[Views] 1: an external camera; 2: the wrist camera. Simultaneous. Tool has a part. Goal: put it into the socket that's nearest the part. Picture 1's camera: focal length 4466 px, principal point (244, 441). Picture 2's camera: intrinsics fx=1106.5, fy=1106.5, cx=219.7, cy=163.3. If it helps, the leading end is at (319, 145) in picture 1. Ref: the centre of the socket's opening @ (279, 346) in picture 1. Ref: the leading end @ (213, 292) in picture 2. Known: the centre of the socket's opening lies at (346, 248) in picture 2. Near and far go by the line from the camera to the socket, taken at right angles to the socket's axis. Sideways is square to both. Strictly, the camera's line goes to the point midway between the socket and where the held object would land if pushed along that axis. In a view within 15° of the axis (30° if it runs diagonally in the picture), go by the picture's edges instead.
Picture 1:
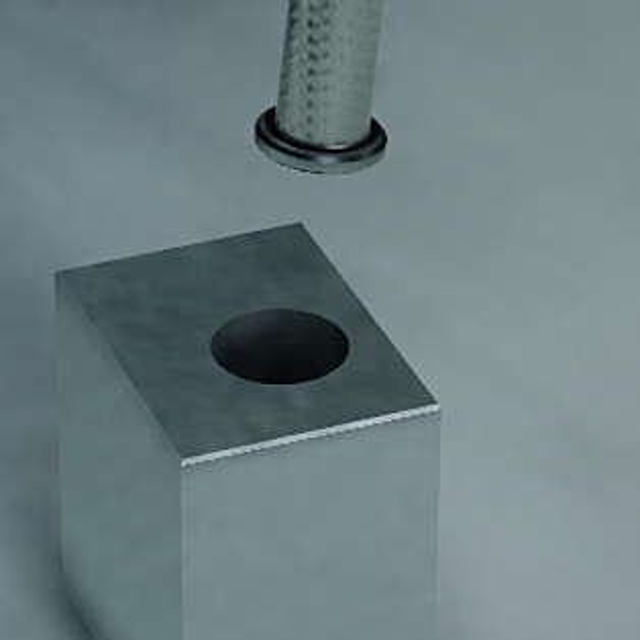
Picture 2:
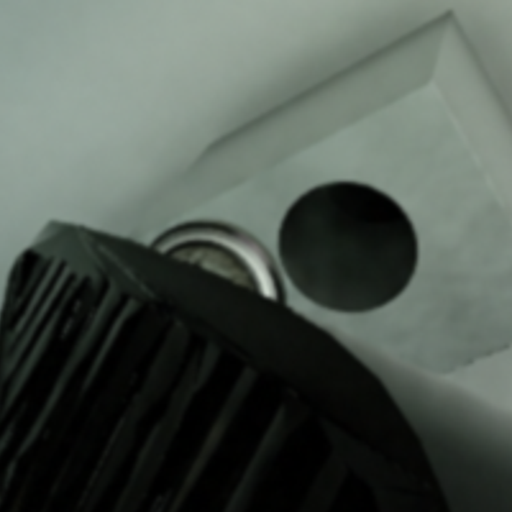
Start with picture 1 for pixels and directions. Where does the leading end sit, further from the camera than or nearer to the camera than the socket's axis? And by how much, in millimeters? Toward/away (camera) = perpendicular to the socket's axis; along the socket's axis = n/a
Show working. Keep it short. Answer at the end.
Picture 1: leading end at (319, 145), socket at (279, 346)
Picture 2: leading end at (213, 292), socket at (346, 248)
Let g be the gap along the axis, d the offset away from picture 1's camera, and s the offset to the right in picture 1
s ≈ 4.4 mm
In picture 1 it looks 22.7 mm out along the axis: 0.84 g + 0.54 d = 22.7
In picture 2 it looks -10.6 mm across the axis (right is positive): -0.89 d - 0.46 s = -10.6
Solving: g = 20.8 mm, d = 9.6 mm
Final answer: 9.6 mm further
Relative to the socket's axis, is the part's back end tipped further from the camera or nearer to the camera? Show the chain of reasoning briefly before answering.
If it were straight, the part would be seen about 60° from end-on
It's seen about 64° from end-on
Its back end leans 64 - 60 = 4° further from the camera, so its leading end points nearer to the camera
Final answer: further
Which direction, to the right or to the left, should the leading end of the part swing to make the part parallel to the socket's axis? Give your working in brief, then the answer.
Leading end at (319, 145)
10 mm back along its center line: (329, 65)
If it were straight, that would be at (320, 67)
The difference has a component of 8.9 px to the right
At about 8.94 px/mm, that's 8.9 / 8.94 = 1.0 mm
Its back end leans asin(1.0 / 10) = 6° that way, so its leading end points to the left
Final answer: right
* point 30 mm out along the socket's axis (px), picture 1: (280, 116)
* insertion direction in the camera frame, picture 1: [0.00, 0.83, 0.56]
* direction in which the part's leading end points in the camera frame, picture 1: [-0.10, 0.86, 0.50]
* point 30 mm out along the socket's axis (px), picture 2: (301, 372)
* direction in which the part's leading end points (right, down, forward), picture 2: [0.32, -0.20, 0.93]
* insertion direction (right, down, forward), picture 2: [0.24, -0.29, 0.93]
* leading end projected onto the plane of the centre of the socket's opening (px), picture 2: (257, 219)
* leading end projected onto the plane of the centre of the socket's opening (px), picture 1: (318, 300)
